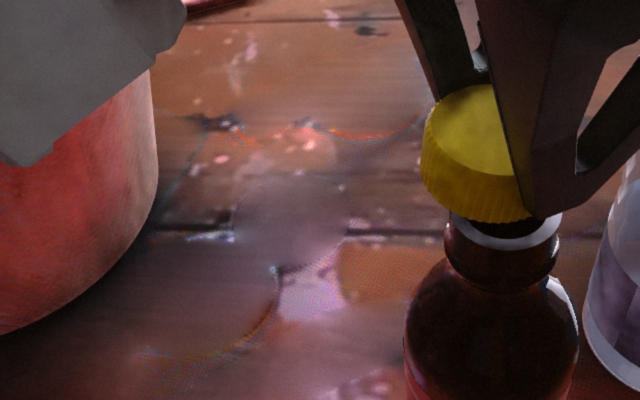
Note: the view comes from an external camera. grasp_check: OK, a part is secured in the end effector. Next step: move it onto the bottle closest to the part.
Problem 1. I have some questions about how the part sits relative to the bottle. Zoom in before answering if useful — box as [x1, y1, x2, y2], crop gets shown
[380, 30, 640, 290]
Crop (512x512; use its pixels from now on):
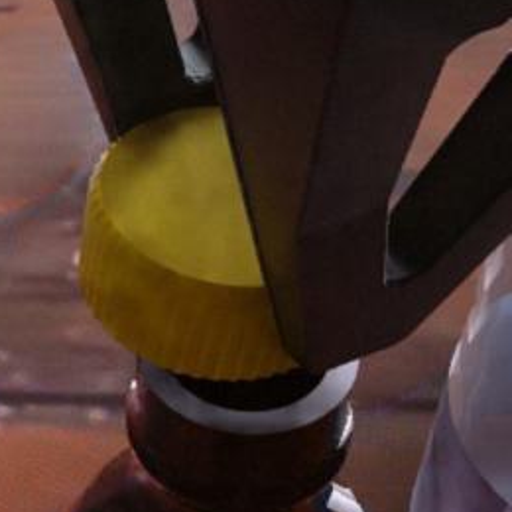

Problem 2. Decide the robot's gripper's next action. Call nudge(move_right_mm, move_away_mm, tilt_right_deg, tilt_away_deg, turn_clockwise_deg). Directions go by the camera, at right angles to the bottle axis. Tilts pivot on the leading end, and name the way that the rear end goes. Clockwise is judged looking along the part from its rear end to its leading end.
nudge(4.6, -6.1, -5, -2, 0)

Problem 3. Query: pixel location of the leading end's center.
(211, 279)

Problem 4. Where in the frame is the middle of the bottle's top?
(245, 346)

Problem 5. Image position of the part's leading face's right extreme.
(348, 300)

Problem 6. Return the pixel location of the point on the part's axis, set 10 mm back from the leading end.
(225, 217)

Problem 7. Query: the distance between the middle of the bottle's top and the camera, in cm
17.1 cm

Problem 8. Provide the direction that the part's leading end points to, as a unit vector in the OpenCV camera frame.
[0.01, 0.66, 0.75]

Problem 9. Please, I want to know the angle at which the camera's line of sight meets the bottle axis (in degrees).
40

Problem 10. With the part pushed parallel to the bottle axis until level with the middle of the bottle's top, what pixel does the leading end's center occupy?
(209, 303)

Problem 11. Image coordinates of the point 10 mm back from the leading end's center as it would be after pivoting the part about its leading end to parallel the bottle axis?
(216, 219)
